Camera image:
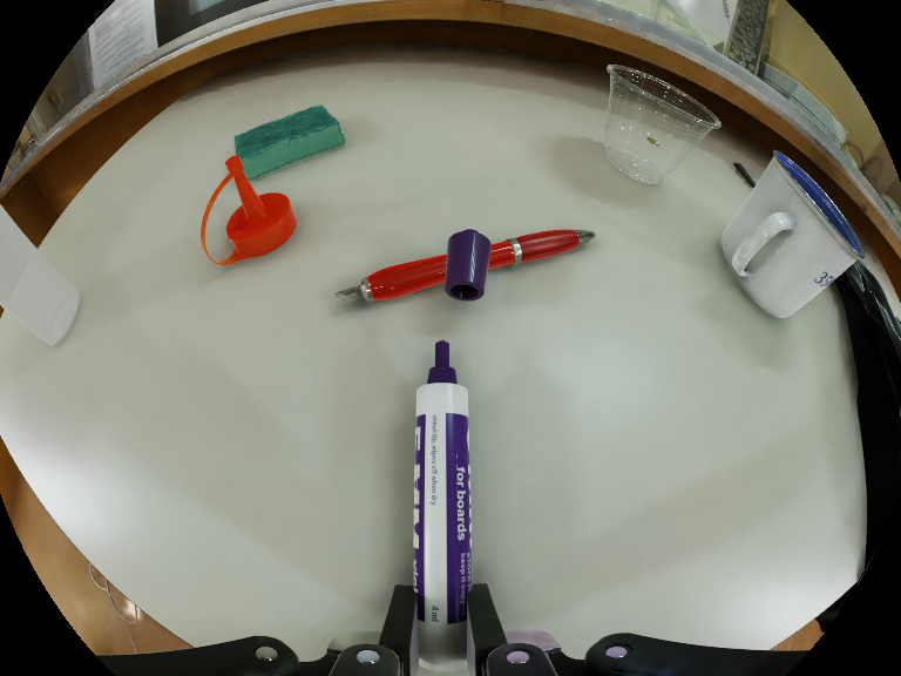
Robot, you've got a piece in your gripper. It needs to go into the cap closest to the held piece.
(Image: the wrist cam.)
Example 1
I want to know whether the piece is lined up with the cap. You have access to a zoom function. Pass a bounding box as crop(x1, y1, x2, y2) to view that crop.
crop(340, 230, 540, 430)
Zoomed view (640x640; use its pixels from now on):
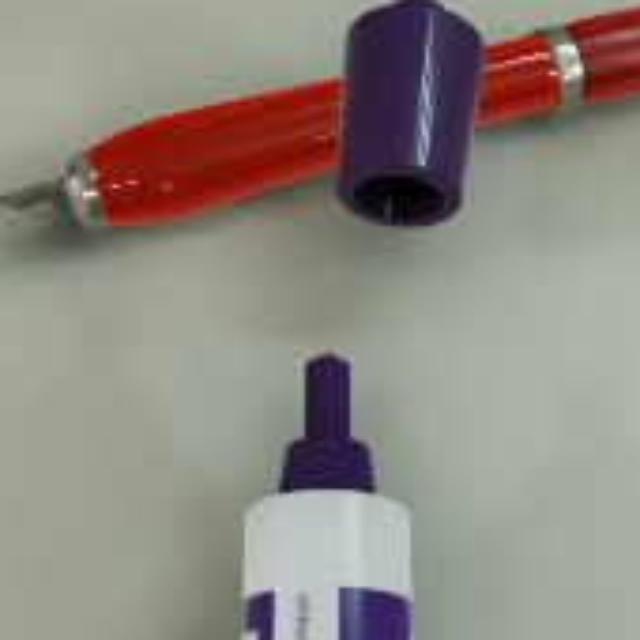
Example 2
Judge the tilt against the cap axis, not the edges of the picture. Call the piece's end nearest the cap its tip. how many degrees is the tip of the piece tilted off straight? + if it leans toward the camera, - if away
-6°
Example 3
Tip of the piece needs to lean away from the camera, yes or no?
No
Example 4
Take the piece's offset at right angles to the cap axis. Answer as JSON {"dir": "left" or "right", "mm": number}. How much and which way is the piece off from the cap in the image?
{"dir": "left", "mm": 6.0}
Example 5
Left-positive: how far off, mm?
6.0 mm
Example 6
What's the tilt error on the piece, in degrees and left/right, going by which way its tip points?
7° left
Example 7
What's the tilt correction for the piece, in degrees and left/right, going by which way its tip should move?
7° right
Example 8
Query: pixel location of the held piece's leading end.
(327,350)
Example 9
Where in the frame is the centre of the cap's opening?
(398,199)
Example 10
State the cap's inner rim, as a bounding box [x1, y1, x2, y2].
[352, 175, 444, 221]
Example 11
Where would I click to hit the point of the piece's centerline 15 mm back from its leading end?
(327,478)
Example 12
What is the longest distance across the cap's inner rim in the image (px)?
92 px
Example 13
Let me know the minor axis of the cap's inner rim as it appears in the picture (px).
45 px
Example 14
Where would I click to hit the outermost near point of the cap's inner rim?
(402,175)
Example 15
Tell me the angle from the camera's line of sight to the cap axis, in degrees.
60°
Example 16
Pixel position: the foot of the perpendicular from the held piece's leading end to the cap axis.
(379,366)
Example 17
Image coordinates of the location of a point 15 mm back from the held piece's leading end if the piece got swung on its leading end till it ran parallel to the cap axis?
(310,481)
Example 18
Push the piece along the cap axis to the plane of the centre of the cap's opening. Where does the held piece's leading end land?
(350,180)
